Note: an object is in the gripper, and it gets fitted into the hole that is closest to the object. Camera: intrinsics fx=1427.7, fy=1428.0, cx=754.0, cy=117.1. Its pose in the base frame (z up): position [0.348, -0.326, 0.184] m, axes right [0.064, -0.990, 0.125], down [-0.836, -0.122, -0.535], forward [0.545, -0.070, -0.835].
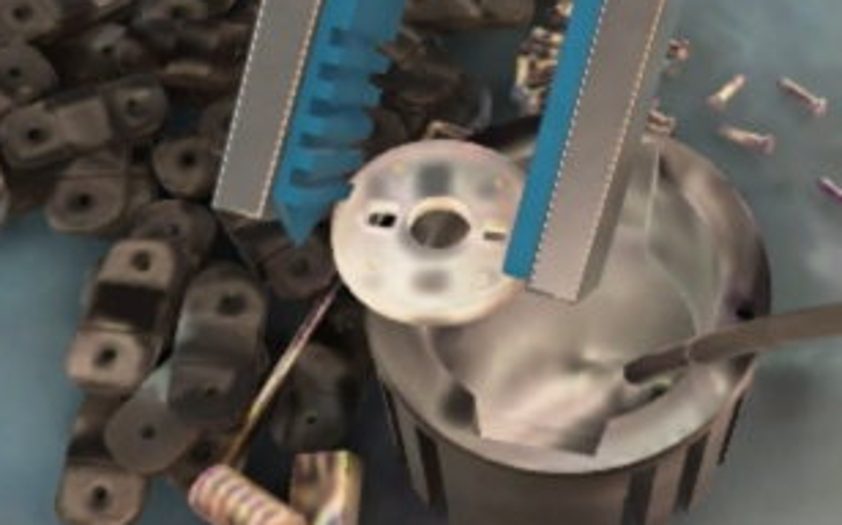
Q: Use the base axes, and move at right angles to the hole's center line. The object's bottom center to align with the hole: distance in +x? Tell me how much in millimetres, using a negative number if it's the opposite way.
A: -2.7
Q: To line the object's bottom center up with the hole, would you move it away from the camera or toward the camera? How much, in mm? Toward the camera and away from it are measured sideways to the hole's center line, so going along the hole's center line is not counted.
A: Toward, 5.9 mm
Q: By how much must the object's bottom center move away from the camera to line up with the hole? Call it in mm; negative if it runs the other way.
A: -5.9
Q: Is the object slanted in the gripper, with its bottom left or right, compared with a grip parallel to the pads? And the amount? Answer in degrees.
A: Can't tell exactly from this view: somewhere between 17 deg left and 12 deg right. A closer look or another angle would help.
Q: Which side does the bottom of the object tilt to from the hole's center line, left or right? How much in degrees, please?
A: Left, 2 deg
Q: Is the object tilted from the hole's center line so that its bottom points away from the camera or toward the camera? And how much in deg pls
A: Toward, 5 deg
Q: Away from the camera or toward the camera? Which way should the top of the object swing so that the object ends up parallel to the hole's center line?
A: Toward
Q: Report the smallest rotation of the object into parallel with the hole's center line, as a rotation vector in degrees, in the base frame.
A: [-1, -5, 0]
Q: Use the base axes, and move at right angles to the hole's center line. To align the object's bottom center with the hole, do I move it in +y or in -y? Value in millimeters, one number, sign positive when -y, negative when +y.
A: 16.7
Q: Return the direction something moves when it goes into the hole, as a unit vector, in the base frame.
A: [0.00, 0.00, -1.00]
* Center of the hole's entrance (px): (571, 279)
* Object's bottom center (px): (440, 234)
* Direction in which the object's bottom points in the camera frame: [-0.16, 0.60, 0.78]
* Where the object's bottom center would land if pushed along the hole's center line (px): (441, 244)
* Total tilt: 5 deg
